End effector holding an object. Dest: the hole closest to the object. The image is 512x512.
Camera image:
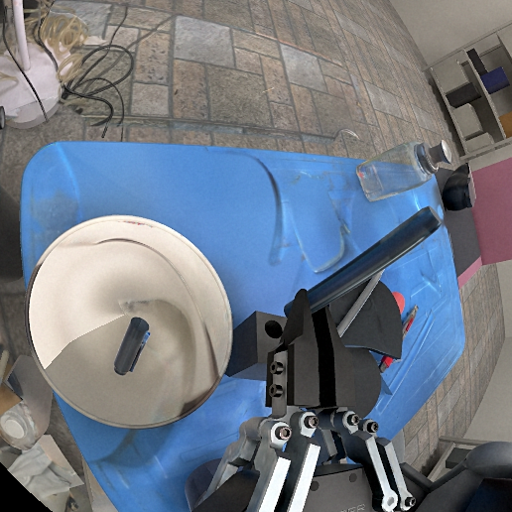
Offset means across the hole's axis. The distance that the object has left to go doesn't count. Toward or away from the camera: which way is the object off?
Toward the camera
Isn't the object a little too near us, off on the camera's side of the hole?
Yes
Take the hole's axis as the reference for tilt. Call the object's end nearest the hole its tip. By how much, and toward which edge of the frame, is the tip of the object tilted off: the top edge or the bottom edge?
4.4° toward the top edge
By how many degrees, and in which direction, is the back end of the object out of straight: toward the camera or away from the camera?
2.0°, away from the camera
